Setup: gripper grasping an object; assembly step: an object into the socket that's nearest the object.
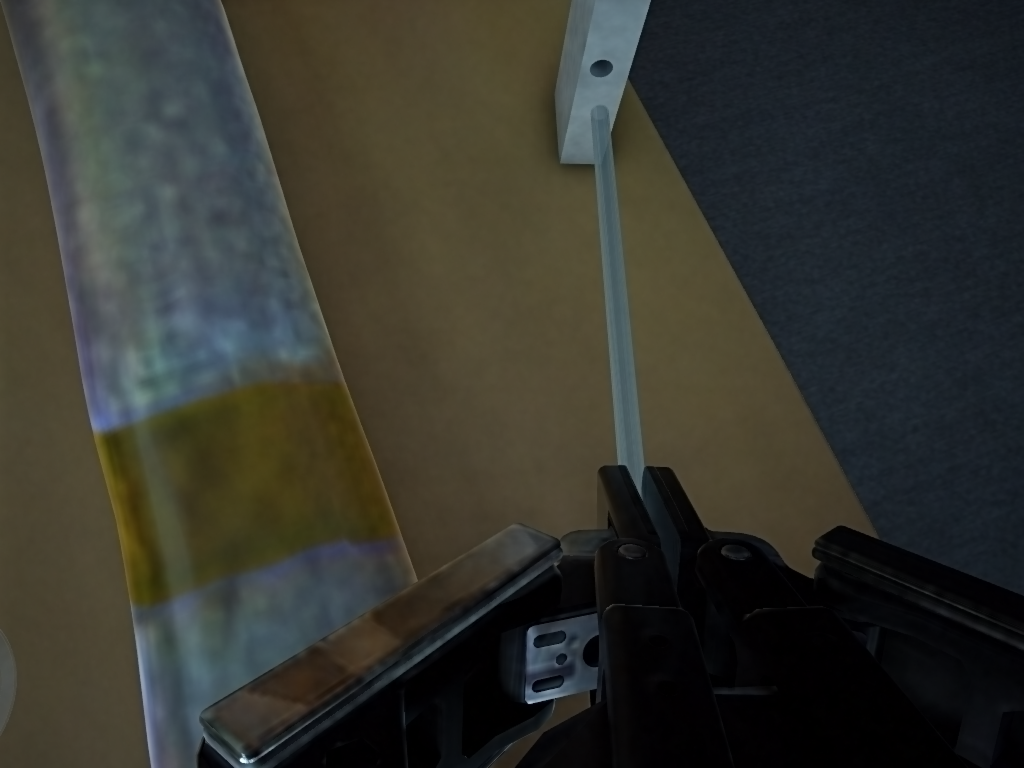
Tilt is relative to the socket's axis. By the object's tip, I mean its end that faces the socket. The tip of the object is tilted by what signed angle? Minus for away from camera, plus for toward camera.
-13.3°
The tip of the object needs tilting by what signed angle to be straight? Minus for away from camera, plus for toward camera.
+13.3°
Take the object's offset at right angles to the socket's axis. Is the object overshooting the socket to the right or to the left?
left
